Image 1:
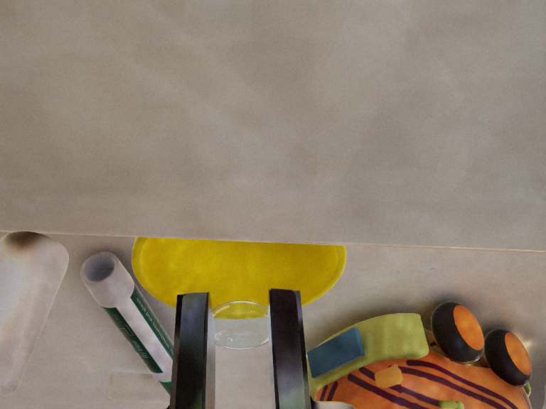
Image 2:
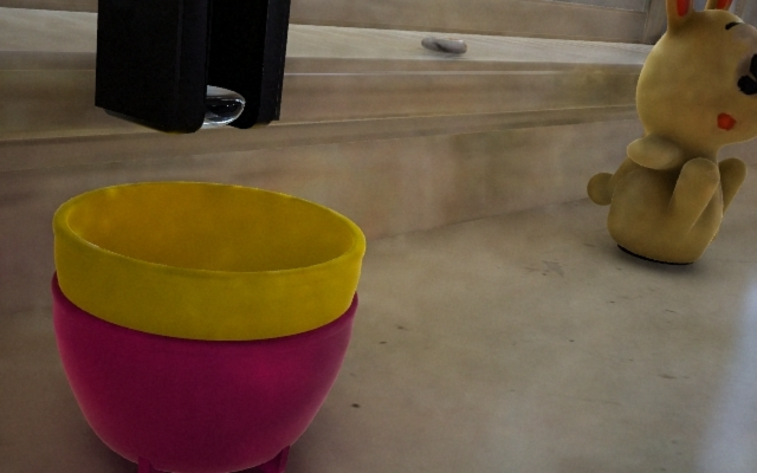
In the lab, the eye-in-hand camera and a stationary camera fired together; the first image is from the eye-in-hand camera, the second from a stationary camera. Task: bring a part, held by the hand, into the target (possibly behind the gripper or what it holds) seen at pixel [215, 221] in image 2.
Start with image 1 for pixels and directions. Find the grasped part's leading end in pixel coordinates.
(240, 309)
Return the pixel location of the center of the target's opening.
(240, 268)
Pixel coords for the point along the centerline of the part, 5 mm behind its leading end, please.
(241, 327)
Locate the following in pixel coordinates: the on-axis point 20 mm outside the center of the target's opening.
(240, 334)
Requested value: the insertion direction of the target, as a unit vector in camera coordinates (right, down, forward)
[-0.05, -0.77, 0.64]
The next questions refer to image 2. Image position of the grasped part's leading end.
(195, 125)
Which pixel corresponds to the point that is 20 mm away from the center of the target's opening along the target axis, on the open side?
(223, 119)
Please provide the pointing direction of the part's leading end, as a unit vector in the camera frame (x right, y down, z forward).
[-0.11, 0.95, 0.28]
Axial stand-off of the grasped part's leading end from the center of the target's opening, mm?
17.3 mm
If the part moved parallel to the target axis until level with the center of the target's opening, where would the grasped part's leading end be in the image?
(189, 211)
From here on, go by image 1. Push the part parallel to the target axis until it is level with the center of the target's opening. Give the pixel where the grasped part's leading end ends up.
(240, 252)
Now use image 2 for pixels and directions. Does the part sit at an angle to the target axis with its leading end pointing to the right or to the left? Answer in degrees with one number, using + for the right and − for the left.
1
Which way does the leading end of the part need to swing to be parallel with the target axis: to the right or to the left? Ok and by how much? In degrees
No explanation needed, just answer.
left, 1°
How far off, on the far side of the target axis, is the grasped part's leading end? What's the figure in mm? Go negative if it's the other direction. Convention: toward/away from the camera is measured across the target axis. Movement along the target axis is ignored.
5.5
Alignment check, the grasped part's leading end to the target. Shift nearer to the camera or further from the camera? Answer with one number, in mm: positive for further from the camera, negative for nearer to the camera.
-5.5
